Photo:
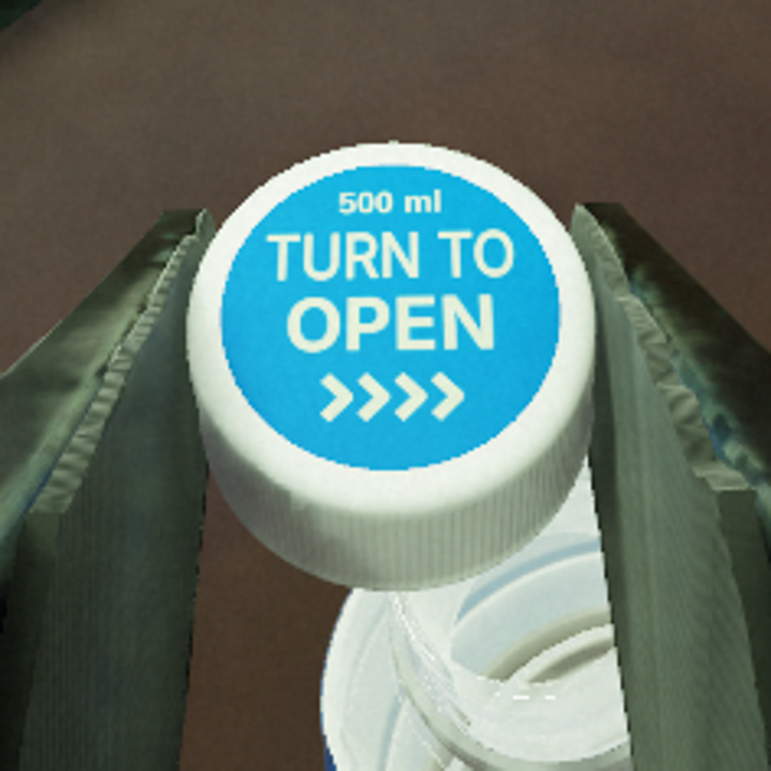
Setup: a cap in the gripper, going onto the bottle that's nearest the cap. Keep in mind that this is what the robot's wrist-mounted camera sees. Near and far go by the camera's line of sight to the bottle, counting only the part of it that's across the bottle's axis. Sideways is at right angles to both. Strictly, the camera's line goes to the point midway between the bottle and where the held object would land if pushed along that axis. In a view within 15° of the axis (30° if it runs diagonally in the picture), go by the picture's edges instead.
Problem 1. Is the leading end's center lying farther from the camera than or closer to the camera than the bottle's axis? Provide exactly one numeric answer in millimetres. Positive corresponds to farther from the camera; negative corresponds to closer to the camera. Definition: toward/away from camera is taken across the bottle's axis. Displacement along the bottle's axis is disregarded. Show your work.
Leading end at [395, 397], bottle at [525, 551]
Gap along the axis ≈ 21.1 mm
Pushed straight on, it lands at [446, 498]
Its miss has a component of 82.3 px farther from the camera
Scale that way ≈ 11.04 px/mm
Offset = 82.3 / 11.04 = 7.5 mm
Answer: 7.5
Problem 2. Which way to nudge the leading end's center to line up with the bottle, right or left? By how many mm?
Right, 4.2 mm
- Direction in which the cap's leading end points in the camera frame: [0.05, 0.62, 0.78]
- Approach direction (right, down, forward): [0.23, 0.60, 0.76]
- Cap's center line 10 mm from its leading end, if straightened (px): [367, 341]
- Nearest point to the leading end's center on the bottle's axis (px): [482, 453]
